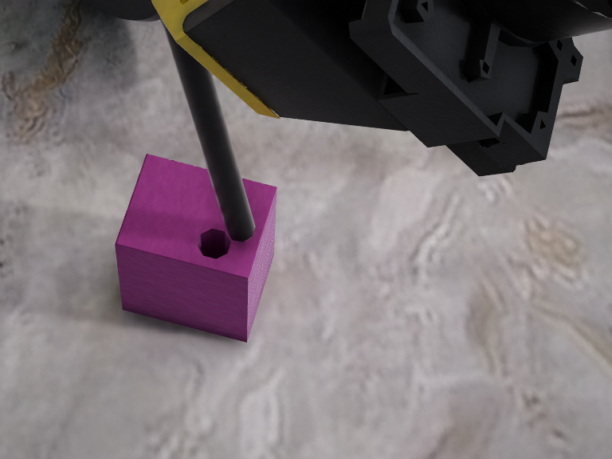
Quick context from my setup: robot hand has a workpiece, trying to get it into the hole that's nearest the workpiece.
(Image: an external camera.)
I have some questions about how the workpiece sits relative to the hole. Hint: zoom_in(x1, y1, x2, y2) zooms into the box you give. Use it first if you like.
zoom_in(160, 140, 320, 300)
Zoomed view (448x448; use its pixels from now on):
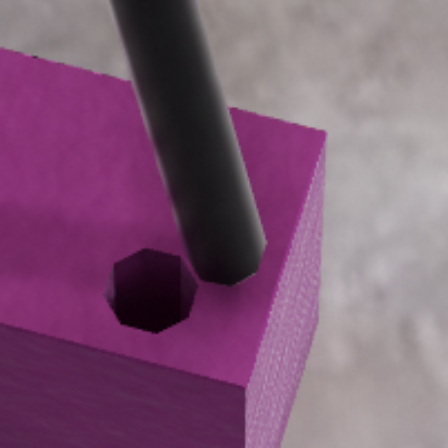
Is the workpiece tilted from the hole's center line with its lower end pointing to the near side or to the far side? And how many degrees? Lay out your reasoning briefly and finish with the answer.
If it were straight, the workpiece would be seen about 26° from end-on
It's seen about 29° from end-on
Its rear end leans 29 - 26 = 3° to the far side, so its lower end points to the near side
=> 3 degrees to the near side
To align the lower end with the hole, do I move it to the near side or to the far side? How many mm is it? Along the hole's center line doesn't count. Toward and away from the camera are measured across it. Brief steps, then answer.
Lower end at (228,258), hole at (150,290)
Gap along the axis ≈ 3.1 mm
Pushed straight in, it lands at (228,271)
Its miss has a component of 19.1 px to the far side
Scale that way ≈ 8.54 px/mm
Offset = 19.1 / 8.54 = 2.2 mm
=> 2.2 mm to the near side
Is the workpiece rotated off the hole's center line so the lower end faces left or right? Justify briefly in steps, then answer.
Lower end at (228,258)
30 mm back along its center line: (187,120)
If it were straight, that would be at (230,127)
The difference has a component of 42.5 px left
At about 9.92 px/mm, that's 42.5 / 9.92 = 4.3 mm
Its rear end leans asin(4.3 / 30) = 8° that way, so its lower end points right
=> Right
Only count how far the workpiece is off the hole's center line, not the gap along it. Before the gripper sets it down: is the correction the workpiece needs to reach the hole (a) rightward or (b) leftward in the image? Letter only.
b
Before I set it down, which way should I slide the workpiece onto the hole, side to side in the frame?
Left
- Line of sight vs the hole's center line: 26 degrees
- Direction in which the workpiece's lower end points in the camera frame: [0.11, 0.46, 0.88]
